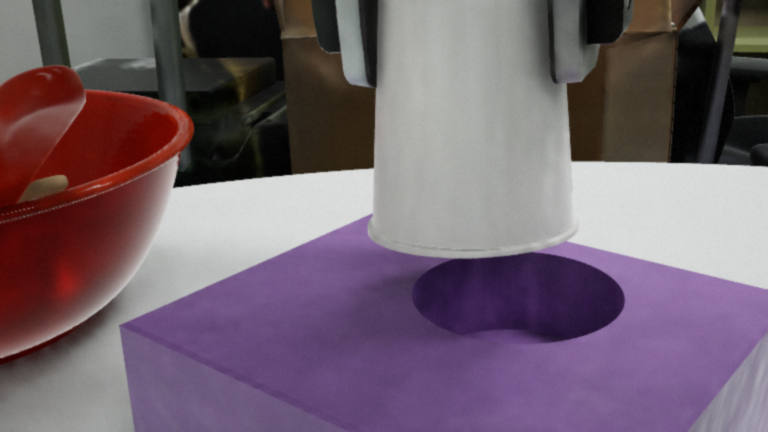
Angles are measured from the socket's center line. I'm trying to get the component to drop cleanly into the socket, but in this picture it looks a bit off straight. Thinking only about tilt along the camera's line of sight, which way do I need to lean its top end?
Toward the camera

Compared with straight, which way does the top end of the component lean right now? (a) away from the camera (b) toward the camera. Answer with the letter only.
a

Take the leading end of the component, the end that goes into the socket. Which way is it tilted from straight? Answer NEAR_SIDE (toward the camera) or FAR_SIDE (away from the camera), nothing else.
NEAR_SIDE

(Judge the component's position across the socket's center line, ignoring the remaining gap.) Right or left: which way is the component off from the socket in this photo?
It's off to the left.

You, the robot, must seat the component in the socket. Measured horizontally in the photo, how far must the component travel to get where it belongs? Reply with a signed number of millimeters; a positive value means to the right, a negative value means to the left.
+10.0 mm

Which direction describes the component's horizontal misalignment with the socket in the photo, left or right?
Left

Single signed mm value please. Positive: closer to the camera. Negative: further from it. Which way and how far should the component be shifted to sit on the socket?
-2.0

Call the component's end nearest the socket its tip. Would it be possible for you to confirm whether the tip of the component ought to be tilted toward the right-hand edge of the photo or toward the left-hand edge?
It ought to be tilted toward the left-hand edge.
